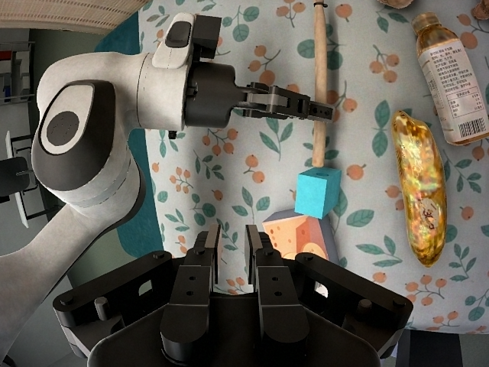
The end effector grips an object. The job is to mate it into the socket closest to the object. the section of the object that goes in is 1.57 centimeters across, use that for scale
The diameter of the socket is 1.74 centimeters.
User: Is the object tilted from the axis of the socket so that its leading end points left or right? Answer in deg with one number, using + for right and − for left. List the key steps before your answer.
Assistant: Leading end at [317, 167]
50 mm back along its center line: [319, 129]
If it were straight, that would be at [320, 129]
The difference has a component of 0.9 px left
At about 0.78 px/mm, that's 0.9 / 0.78 = 1.2 mm
Its rear end leans asin(1.2 / 50) = 1° that way, so its leading end points right
Answer: +1
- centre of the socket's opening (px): [322, 174]
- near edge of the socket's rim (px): [322, 176]
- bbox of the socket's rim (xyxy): [316, 172, 329, 176]
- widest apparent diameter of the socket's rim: 13 px
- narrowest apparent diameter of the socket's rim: 3 px
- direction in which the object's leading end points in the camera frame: [0.00, 0.96, 0.29]
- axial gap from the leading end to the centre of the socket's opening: 9.0 mm
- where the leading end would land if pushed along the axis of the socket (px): [317, 174]
